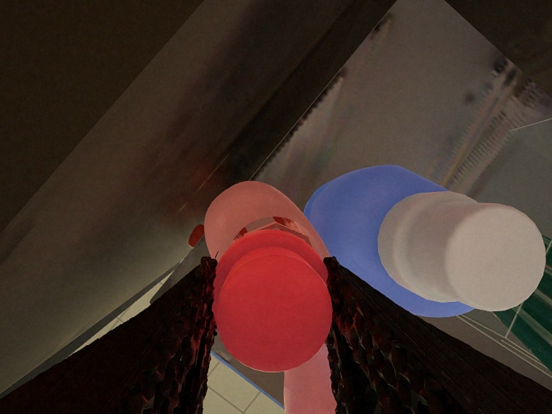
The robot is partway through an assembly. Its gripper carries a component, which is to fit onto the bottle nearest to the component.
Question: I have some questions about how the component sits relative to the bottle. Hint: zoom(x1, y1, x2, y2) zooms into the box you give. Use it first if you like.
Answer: zoom(170, 180, 380, 390)
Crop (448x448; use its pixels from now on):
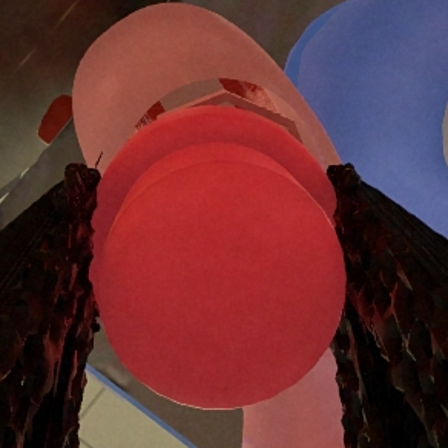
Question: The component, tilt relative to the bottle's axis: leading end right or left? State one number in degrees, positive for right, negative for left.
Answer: 0
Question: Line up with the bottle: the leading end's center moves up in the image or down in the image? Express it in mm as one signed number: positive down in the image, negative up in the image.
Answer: -4.7
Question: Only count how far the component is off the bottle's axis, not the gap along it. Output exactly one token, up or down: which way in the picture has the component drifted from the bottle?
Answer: down
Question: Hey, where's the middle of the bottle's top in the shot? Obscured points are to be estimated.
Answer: (224, 188)
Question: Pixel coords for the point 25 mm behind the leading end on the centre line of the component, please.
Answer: (222, 281)
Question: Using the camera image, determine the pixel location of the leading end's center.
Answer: (212, 223)
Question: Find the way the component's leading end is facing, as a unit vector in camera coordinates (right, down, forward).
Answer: [-0.07, 0.01, 1.00]
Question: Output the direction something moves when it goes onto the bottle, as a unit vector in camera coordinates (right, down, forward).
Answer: [-0.07, -0.01, 1.00]
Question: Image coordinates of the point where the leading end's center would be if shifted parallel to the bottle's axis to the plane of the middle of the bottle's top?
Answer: (211, 218)
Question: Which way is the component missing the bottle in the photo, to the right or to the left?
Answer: It's missing it to the left.
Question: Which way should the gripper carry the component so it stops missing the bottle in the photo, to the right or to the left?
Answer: It should carry it to the right.
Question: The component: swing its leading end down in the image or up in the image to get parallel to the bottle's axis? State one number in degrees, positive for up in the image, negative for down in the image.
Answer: +1
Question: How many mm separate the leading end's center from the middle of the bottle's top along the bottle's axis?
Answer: Unclear from nearly end-on: roughly 1 to 12 mm. A look from the side would settle it.
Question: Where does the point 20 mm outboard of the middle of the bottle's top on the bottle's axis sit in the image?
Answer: (235, 223)
